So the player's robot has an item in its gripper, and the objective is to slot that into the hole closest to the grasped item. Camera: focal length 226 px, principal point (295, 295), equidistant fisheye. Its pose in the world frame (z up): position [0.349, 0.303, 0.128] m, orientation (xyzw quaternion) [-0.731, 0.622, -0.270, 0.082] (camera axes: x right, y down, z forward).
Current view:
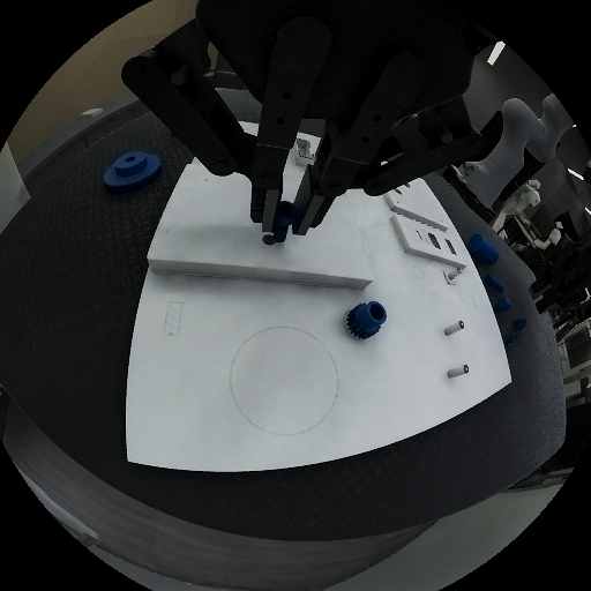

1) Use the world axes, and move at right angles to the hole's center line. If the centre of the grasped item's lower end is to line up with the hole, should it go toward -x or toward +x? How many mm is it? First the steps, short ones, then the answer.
Move to the right ≈ -5.9 mm, along [-0.10, -1.00, 0.00]
Move away from the viewer ≈ -3.0 mm, along [1.00, -0.10, 0.00]
x: -5.9 × -0.1 + -3.0 × 1.0 = -2.4 mm
Answer: 2.4 mm -x
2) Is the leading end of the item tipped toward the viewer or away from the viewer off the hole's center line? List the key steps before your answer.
If it were straight, the item would be seen about 44° from end-on
It's seen about 36° from end-on
Its top leans 44 - 36 = 8° toward the viewer, so its leading end points away from the viewer
Answer: away
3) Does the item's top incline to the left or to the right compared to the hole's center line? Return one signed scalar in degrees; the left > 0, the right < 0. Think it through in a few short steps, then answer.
Leading end at (279, 237)
20 mm back along its center line: (283, 218)
If it were straight, that would be at (287, 216)
The difference has a component of 2.9 px to the left
At about 1.72 px/mm, that's 2.9 / 1.72 = 1.7 mm
Its top leans asin(1.7 / 20) = 5° that way, so its leading end points to the right
Answer: 5
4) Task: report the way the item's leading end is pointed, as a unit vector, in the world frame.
[0.14, -0.10, -0.99]
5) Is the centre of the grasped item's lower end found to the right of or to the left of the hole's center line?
right
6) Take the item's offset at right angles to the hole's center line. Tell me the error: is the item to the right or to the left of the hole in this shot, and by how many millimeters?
To the right, 5.9 millimeters
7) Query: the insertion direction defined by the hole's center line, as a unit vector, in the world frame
[0.00, 0.00, -1.00]
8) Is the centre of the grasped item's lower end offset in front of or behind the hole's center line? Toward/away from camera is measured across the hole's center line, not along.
behind
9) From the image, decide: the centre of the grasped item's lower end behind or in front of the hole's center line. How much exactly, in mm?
3.0 mm behind
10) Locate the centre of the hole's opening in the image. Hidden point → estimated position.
(269, 239)
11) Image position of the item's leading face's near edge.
(277, 243)
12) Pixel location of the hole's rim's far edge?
(270, 234)
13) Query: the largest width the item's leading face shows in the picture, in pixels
13
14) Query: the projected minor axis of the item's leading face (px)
10
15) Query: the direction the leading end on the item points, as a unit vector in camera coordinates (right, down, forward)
[-0.18, 0.35, 0.92]
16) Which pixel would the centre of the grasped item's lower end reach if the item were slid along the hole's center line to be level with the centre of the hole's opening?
(278, 239)
